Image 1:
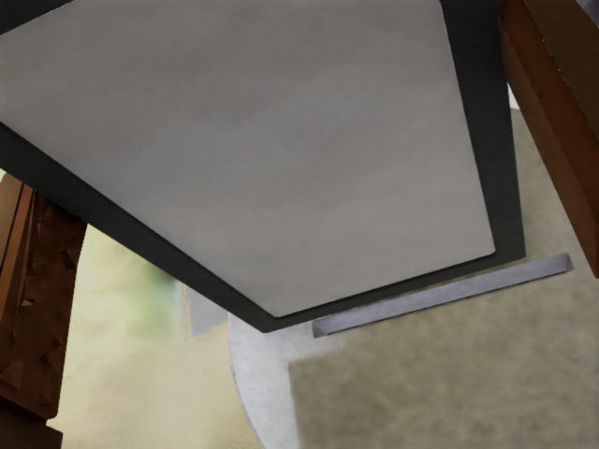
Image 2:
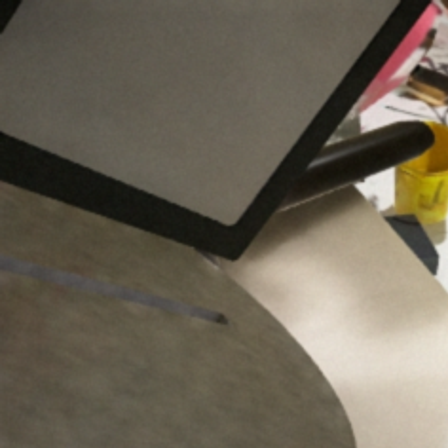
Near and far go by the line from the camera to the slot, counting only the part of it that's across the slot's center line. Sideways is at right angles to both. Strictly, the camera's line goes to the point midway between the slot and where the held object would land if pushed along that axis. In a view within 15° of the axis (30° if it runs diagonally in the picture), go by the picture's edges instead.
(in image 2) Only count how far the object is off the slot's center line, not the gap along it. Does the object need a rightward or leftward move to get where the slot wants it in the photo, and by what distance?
Rightward, 7 mm
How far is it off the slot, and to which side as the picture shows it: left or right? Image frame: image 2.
7 mm to the left
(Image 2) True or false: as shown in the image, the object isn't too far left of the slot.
False
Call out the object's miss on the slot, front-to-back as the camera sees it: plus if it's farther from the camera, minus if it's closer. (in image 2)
-7 mm
